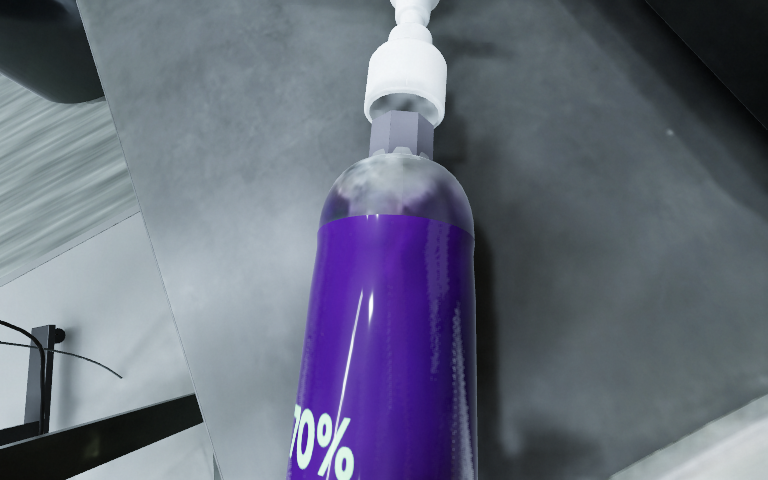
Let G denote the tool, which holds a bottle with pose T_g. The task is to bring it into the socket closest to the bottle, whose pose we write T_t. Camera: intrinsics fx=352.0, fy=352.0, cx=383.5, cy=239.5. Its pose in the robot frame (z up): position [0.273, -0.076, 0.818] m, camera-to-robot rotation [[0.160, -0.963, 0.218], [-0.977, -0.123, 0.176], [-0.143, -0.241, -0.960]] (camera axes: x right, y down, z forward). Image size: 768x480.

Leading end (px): (401, 130)
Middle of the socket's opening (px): (403, 114)
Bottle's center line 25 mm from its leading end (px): (398, 197)
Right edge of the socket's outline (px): (438, 117)
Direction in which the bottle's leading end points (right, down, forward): [0.06, -0.95, 0.30]
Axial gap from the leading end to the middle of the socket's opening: 4.1 mm
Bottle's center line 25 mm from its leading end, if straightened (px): (395, 199)
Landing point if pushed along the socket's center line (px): (402, 119)

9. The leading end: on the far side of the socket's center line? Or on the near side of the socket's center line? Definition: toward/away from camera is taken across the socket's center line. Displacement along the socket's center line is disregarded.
Far side

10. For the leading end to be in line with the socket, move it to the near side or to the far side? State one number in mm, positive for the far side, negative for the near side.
-2.8

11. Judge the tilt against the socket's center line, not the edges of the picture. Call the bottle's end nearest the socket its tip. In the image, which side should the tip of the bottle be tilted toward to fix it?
Right

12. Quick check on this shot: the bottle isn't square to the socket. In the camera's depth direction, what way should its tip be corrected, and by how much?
Toward the camera, 4°

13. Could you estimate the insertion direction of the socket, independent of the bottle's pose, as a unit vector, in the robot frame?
[1.00, 0.07, 0.00]

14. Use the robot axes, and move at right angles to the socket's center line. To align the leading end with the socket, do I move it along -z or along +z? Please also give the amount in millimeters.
+z, 2.8 mm

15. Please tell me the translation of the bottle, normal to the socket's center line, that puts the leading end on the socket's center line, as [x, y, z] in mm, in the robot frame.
[0.0, -0.6, 2.8]

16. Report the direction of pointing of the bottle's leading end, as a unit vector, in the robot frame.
[0.99, 0.11, -0.06]
